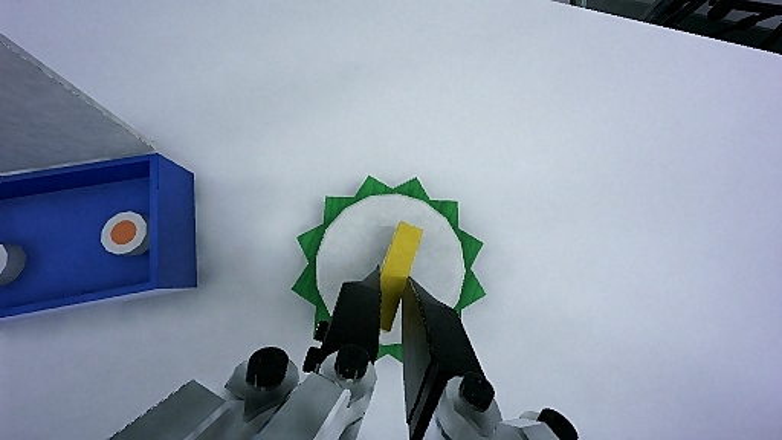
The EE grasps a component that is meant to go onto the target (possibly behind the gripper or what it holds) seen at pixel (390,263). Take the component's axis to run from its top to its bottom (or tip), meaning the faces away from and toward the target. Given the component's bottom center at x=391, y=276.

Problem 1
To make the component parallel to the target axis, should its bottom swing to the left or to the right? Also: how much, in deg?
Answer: 9° right
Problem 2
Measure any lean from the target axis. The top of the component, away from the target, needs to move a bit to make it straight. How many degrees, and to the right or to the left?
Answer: 9° to the left
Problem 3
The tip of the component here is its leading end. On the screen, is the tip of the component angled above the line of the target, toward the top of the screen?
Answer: No
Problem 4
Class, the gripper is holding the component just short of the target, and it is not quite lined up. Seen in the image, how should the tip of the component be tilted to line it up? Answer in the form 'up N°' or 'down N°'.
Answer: up 11°
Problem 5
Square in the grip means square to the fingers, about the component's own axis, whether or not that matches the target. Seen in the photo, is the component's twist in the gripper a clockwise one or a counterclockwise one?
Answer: It's a clockwise twist.
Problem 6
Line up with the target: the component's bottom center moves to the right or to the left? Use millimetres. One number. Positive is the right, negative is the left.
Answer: +0.4
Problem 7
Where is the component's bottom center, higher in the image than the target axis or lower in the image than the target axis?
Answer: lower
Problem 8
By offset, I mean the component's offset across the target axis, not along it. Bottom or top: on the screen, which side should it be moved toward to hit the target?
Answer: top
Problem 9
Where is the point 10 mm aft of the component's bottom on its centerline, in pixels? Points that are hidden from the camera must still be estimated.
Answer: x=395, y=271
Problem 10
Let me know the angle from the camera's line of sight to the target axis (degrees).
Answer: 4
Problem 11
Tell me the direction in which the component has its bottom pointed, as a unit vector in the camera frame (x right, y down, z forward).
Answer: [-0.18, 0.40, 0.90]
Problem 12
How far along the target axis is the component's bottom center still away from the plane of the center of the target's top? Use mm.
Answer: Unclear from nearly end-on: about 6 to 21 mm. A look from the side would help.
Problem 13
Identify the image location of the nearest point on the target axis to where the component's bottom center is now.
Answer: x=392, y=261
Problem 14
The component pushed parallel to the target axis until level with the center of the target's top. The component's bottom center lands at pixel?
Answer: x=390, y=277
